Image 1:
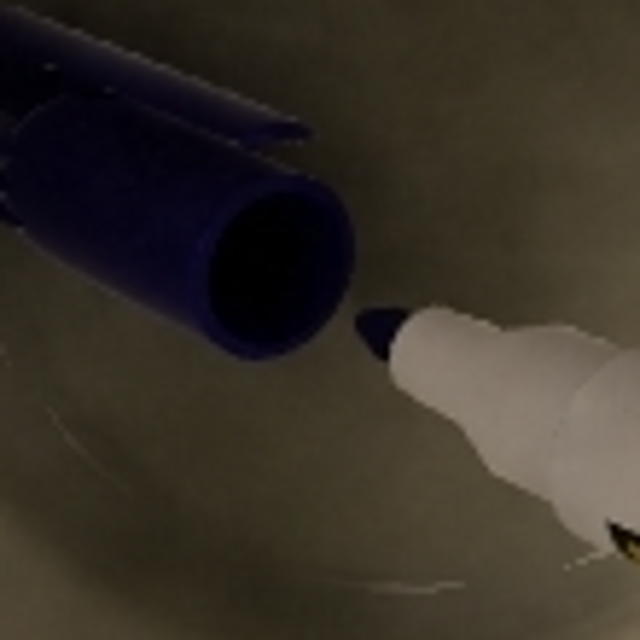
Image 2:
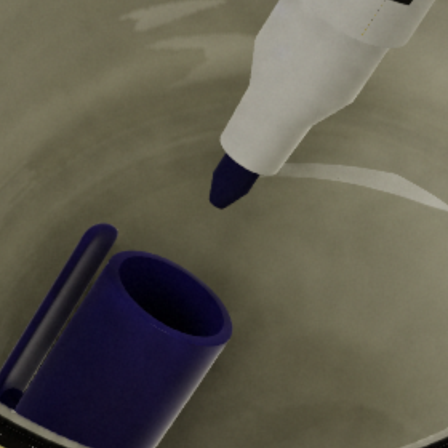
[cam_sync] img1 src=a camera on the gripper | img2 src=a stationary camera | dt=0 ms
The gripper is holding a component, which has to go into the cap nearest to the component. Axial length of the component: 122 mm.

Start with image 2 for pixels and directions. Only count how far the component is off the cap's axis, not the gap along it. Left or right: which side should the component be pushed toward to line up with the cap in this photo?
right
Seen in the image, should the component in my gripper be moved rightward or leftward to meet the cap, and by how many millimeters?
Rightward, 1.5 mm
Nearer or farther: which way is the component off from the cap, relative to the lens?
Nearer
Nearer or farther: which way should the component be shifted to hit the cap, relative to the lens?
Farther
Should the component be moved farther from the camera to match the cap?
Yes
